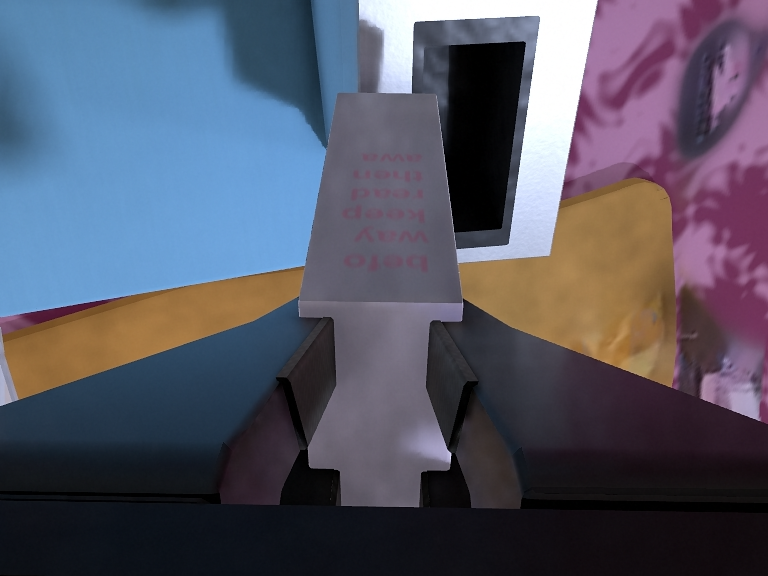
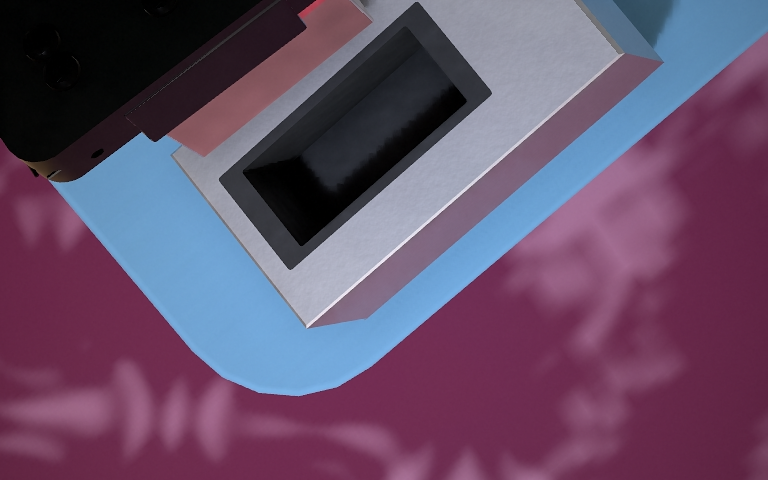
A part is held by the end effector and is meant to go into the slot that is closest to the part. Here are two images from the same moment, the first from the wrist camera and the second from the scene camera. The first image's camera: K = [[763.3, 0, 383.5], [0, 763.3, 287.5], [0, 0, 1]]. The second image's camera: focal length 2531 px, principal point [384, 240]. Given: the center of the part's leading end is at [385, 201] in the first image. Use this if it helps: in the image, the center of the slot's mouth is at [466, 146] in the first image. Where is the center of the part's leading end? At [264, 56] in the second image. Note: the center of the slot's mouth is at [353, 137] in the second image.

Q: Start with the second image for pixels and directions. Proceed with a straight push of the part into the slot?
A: No. Swing the part's tail end 11° down in the image, pivoting on its leading end. Shift the part 15.4 mm down in the image and 15.0 mm toward the camera. Then guide it straight in.

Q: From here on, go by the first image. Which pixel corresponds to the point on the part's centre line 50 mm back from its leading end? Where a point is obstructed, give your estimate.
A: [381, 351]

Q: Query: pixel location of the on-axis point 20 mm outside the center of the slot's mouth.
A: [486, 196]

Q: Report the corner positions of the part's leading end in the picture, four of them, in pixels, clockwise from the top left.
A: [336, 91], [436, 92], [426, 295], [342, 294]

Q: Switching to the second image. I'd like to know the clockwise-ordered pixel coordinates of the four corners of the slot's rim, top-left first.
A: [241, 171], [405, 25], [467, 101], [301, 247]

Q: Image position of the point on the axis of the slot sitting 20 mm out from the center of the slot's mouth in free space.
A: [324, 135]

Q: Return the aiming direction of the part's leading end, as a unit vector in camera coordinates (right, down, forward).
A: [0.27, 0.17, 0.95]

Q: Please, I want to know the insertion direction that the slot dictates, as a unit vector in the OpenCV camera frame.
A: [0.29, -0.02, 0.96]

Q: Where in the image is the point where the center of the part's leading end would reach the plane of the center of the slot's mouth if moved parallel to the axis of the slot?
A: [294, 60]

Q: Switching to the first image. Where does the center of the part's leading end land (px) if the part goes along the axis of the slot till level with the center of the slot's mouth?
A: [374, 151]
